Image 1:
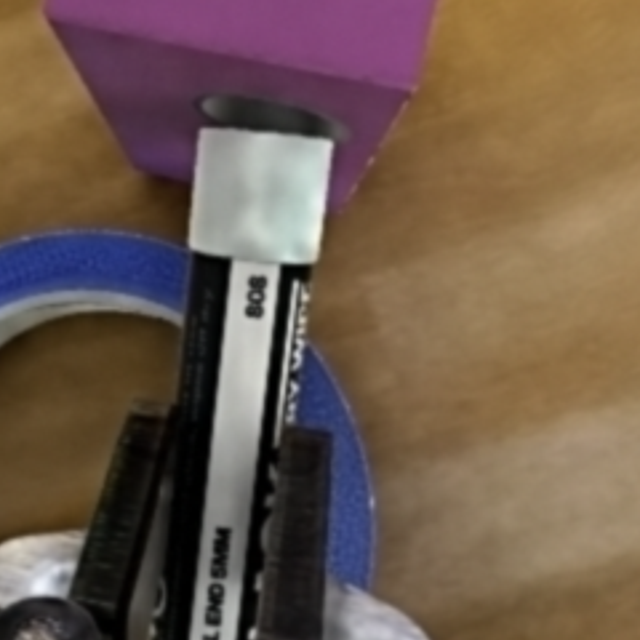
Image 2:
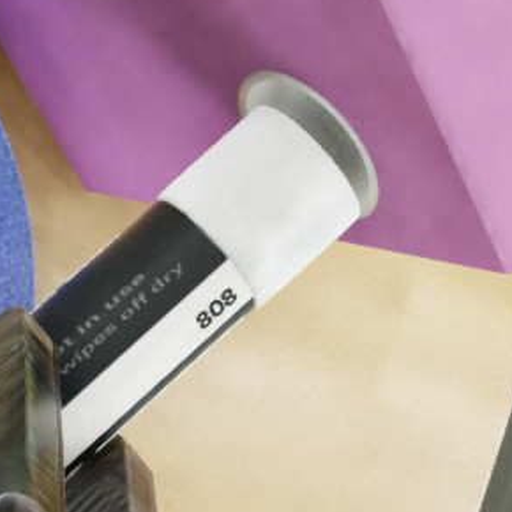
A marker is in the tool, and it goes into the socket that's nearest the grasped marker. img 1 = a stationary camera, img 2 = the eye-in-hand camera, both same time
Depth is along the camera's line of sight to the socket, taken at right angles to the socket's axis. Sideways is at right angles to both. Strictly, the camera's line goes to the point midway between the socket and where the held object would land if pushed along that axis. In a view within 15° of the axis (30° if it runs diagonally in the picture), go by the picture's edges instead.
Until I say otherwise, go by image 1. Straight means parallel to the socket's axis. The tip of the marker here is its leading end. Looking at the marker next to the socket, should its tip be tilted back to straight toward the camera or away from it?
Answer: Its tip should be tilted back away from the camera.
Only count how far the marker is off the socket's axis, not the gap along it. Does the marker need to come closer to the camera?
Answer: No.
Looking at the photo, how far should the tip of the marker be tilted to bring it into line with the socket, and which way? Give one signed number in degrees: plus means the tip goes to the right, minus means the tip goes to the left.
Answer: 7°
